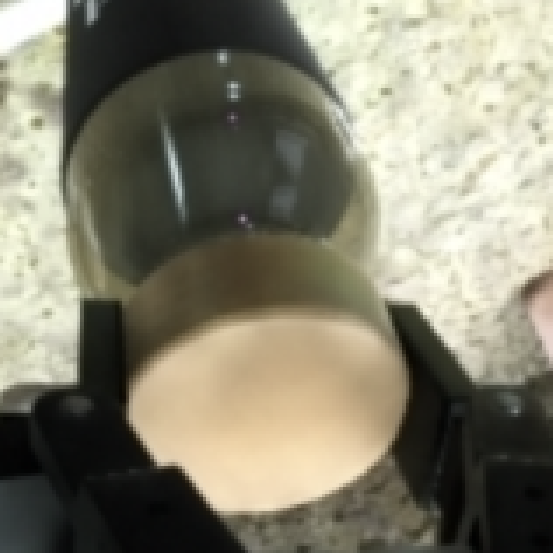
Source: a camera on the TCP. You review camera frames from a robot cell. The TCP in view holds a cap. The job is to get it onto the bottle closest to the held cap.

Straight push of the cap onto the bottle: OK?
Yes. It's lined up and straight, so guide it straight on.

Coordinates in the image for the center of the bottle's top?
(246, 321)

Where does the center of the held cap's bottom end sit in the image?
(250, 340)

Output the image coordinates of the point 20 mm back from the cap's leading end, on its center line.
(264, 420)

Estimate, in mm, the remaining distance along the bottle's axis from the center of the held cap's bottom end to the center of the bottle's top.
5 mm

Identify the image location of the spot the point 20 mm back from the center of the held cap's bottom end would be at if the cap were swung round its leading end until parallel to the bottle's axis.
(267, 418)

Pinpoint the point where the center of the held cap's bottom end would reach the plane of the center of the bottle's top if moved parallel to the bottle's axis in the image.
(246, 323)

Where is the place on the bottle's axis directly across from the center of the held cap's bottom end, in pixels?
(250, 338)
